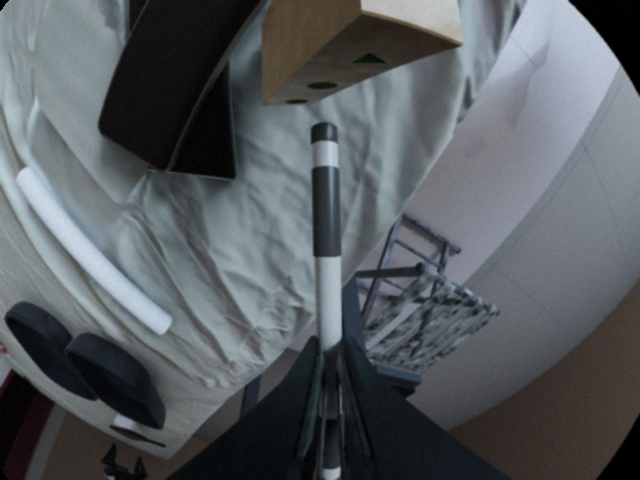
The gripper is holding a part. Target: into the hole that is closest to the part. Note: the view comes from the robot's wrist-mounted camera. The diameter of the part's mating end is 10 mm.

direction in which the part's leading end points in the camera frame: [-0.02, -1.00, -0.01]
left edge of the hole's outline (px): (306, 86)
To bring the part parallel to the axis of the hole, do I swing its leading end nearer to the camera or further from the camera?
nearer
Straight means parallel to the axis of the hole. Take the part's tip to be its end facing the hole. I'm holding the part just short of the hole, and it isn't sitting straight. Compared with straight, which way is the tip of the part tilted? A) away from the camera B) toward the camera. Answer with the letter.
A
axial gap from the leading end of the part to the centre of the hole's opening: 15.5 mm
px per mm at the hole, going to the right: 2.8
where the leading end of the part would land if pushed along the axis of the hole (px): (322, 86)
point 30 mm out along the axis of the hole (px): (324, 165)
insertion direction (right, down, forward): [-0.03, -0.94, -0.33]
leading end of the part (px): (323, 126)
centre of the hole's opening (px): (322, 85)
